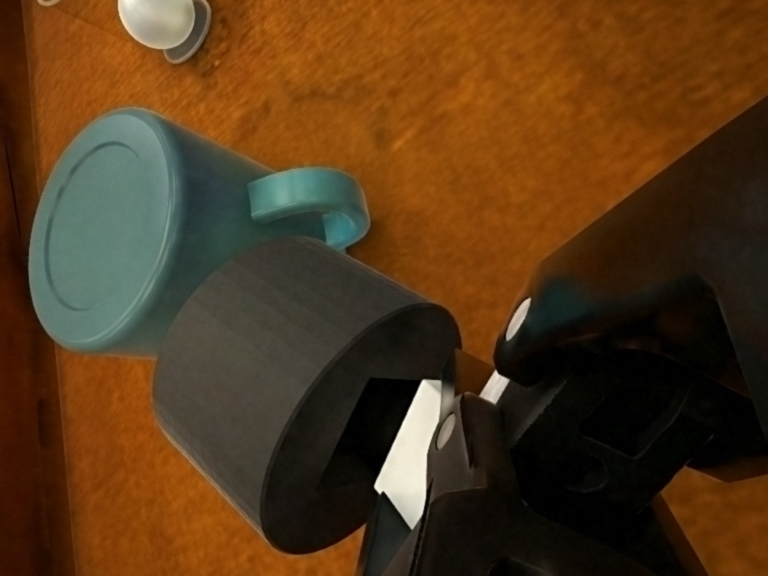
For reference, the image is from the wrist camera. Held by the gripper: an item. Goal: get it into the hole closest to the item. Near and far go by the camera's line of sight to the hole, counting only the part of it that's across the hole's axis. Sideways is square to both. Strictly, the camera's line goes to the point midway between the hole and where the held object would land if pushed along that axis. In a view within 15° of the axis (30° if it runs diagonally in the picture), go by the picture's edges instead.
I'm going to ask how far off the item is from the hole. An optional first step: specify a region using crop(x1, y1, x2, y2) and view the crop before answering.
crop(190, 220, 530, 560)
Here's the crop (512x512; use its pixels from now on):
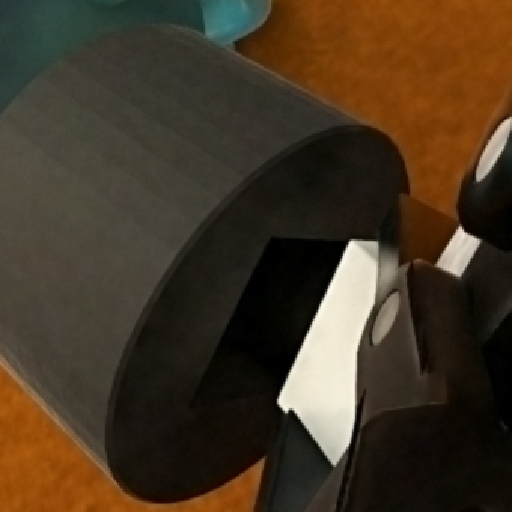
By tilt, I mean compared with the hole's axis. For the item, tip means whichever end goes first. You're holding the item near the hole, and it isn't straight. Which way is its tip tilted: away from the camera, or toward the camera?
away
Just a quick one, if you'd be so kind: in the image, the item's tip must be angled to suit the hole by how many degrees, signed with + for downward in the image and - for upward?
+8°
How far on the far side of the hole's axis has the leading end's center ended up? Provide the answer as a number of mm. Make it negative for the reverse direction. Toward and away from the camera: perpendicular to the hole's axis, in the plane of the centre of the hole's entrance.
1
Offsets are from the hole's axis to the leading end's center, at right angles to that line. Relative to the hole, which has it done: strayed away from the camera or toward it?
away
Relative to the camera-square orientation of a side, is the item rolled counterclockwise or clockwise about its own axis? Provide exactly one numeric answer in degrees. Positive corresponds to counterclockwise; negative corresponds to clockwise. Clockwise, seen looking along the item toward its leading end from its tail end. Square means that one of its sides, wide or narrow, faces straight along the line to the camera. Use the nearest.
28
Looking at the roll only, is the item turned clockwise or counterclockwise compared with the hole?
Counterclockwise
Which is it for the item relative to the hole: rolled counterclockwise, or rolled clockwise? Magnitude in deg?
Counterclockwise, 7°
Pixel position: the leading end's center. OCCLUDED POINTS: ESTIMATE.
x=376, y=321
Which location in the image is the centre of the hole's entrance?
x=281, y=319
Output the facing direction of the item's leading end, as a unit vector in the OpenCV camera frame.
[-0.55, -0.41, 0.72]
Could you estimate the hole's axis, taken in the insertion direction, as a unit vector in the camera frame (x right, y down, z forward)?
[-0.73, -0.41, 0.55]
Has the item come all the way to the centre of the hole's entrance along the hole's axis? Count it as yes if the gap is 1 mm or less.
No
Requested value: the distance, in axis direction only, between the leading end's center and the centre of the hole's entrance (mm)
11 mm
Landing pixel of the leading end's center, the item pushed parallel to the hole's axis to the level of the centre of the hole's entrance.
x=315, y=278
